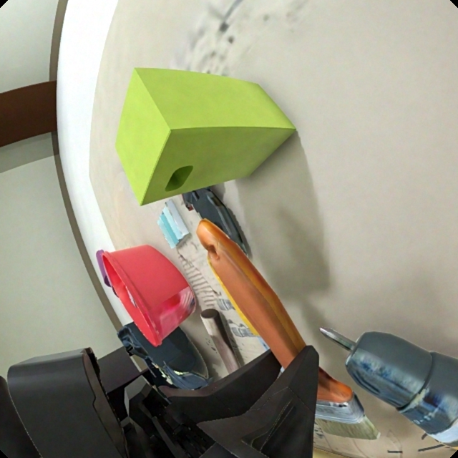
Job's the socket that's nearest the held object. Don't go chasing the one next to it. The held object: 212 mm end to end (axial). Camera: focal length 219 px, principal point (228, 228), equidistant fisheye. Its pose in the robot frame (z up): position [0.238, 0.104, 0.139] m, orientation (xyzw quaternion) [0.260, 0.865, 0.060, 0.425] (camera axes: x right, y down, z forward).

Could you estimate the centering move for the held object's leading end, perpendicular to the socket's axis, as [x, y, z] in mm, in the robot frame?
[-5.1, 0.0, 3.4]

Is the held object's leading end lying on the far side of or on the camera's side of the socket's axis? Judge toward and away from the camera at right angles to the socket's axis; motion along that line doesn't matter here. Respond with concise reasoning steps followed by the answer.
Leading end at (201, 220), socket at (178, 179)
Gap along the axis ≈ 25.2 mm
Pushed straight in, it lands at (180, 183)
Its miss has a component of 4.4 px away from the camera
Scale that way ≈ 0.72 px/mm
Offset = 4.4 / 0.72 = 6.1 mm
Answer: far side

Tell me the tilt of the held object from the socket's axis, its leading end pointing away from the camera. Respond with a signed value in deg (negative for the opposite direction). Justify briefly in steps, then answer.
If it were straight, the held object would be seen about 78° from end-on
It's seen about 81° from end-on
Its tail end leans 81 - 78 = 3° away from the camera, so its leading end points towards the camera
Answer: -3

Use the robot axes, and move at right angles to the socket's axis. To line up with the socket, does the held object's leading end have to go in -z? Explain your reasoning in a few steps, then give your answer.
Move right ≈ 0.1 mm, along [-0.56, 0.00, -0.83]
Move away from the camera ≈ -6.1 mm, along [0.83, 0.00, -0.56]
z: 0.1 × -0.83 + -6.1 × -0.56 = 3.3 mm
Answer: no

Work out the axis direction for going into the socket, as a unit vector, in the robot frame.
[0.00, -1.00, 0.00]

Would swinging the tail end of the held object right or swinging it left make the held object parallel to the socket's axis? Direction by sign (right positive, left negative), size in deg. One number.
-4

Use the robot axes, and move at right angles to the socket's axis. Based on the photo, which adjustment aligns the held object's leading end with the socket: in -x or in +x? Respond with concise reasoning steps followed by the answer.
Move right ≈ 0.1 mm, along [-0.56, 0.00, -0.83]
Move away from the camera ≈ -6.1 mm, along [0.83, 0.00, -0.56]
x: 0.1 × -0.56 + -6.1 × 0.83 = -5.1 mm
Answer: -x

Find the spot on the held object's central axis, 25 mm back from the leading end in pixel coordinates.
(226, 259)

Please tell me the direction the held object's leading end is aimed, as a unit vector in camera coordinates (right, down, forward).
[-0.55, -0.83, 0.06]

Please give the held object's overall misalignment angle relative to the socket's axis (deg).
5
